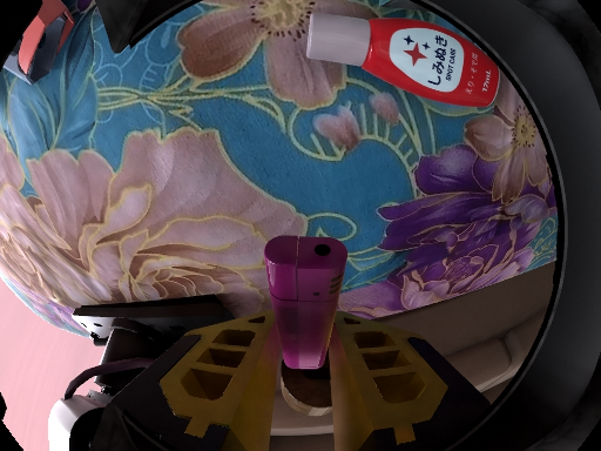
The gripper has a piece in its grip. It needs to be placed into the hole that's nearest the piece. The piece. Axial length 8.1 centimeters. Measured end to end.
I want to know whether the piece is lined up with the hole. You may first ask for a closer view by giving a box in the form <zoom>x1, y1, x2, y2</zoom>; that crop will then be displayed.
<zoom>250, 280, 370, 400</zoom>
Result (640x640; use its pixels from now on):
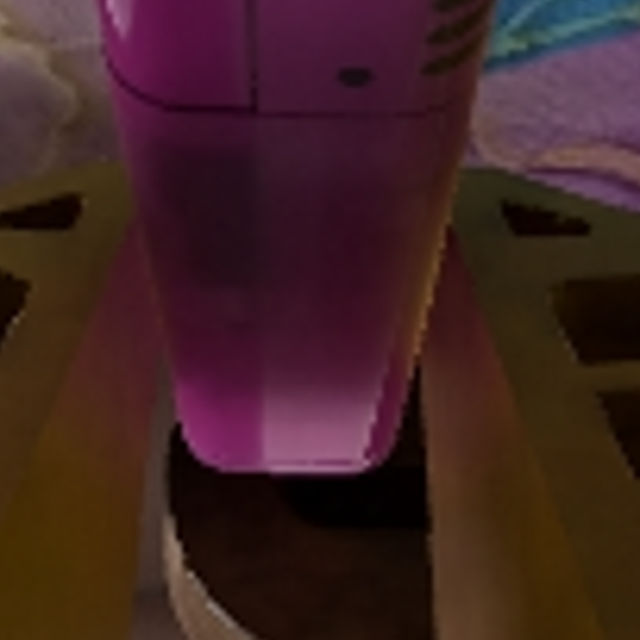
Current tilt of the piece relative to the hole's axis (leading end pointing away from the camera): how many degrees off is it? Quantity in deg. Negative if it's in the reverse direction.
3.3
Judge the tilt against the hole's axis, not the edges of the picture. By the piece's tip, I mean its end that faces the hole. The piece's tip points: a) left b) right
b
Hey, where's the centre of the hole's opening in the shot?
(382, 478)
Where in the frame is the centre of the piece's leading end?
(290, 425)
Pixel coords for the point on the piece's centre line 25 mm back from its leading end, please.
(291, 329)
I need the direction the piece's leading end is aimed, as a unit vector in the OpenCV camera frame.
[0.01, 0.76, 0.65]
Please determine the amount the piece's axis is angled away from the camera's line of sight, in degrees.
18.1
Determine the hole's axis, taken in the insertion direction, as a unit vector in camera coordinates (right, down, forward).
[-0.06, 0.78, 0.62]
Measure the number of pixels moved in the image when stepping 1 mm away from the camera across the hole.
9.0
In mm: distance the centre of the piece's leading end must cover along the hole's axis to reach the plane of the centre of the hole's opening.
10 mm
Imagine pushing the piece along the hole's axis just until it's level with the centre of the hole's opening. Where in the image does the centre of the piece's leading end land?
(283, 458)
